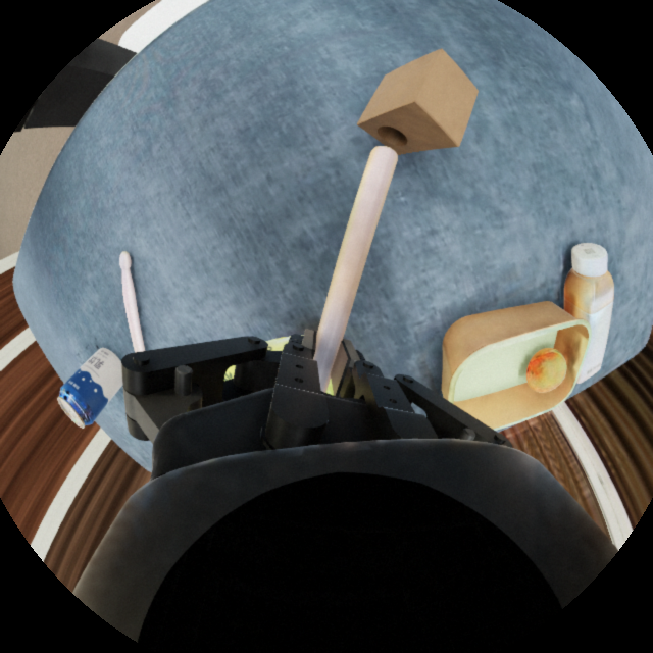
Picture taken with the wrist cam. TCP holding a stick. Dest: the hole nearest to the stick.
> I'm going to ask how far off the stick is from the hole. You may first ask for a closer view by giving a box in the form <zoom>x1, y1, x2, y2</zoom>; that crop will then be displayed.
<zoom>310, 100, 460, 250</zoom>
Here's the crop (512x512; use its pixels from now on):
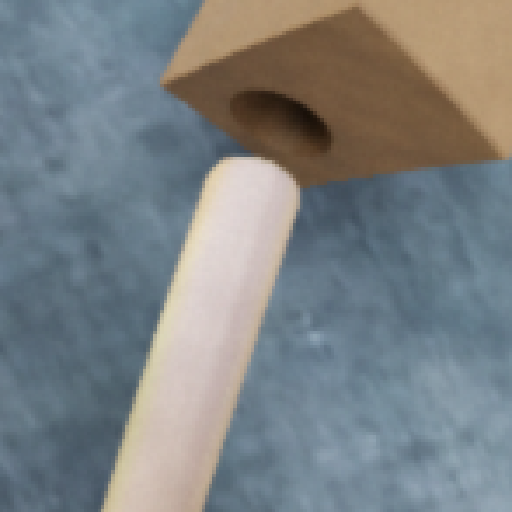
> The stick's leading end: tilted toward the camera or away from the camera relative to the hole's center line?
Toward
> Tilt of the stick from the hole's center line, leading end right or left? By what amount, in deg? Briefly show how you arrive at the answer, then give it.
Leading end at (259, 169)
50 mm back along its center line: (175, 449)
If it were straight, that would be at (136, 431)
The difference has a component of 44.0 px right
At about 6.55 px/mm, that's 44.0 / 6.55 = 6.7 mm
Its tail end leans asin(6.7 / 50) = 8° that way, so its leading end points left
Answer: Left, 8°
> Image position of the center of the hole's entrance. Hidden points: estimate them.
(280, 123)
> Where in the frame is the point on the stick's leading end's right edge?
(298, 182)
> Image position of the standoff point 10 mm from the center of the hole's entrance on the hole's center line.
(258, 169)
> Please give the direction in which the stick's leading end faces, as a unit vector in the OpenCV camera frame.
[0.28, -0.91, -0.30]
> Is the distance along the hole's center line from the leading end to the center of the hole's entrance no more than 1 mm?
No
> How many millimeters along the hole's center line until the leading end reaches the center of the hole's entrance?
8.2 mm
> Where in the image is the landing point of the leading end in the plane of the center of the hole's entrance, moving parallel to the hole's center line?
(277, 133)
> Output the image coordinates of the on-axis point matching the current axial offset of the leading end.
(263, 160)
